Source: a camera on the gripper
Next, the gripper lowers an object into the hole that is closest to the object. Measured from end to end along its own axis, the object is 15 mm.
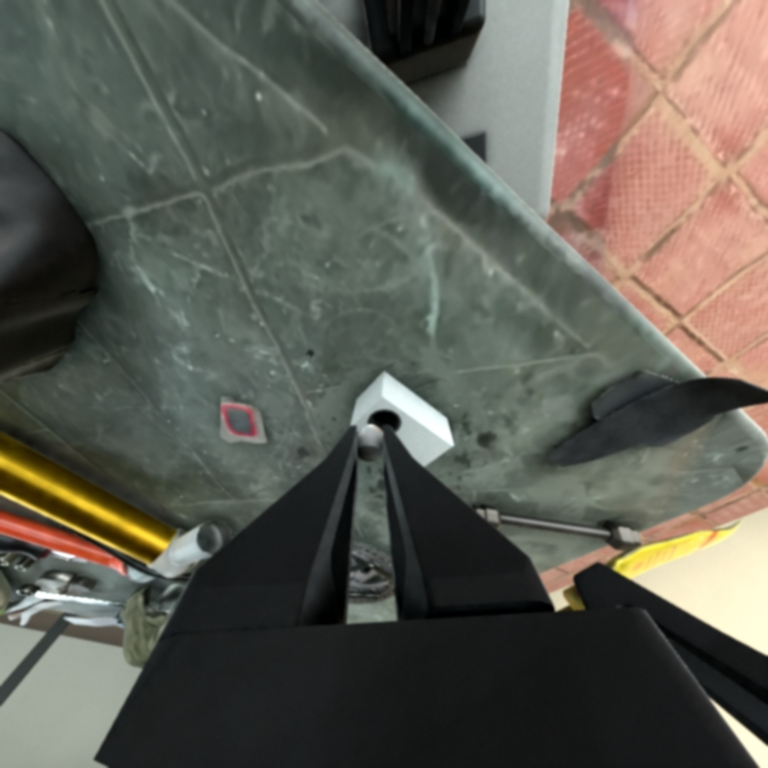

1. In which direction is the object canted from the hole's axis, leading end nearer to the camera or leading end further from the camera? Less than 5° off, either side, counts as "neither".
neither

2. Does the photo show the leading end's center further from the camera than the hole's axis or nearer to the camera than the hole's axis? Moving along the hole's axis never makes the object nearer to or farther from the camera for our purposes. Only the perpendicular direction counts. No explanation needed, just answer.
nearer

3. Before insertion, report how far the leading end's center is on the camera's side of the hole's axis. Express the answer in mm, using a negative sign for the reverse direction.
+8.3

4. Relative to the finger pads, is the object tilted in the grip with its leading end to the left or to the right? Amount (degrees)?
5° right
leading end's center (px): (371, 430)
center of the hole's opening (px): (384, 422)
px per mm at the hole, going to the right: 1.8
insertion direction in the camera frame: [0.05, -0.52, 0.85]
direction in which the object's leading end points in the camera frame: [0.04, -0.54, 0.84]
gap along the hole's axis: 16.4 mm
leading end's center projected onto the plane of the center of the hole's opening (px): (373, 410)
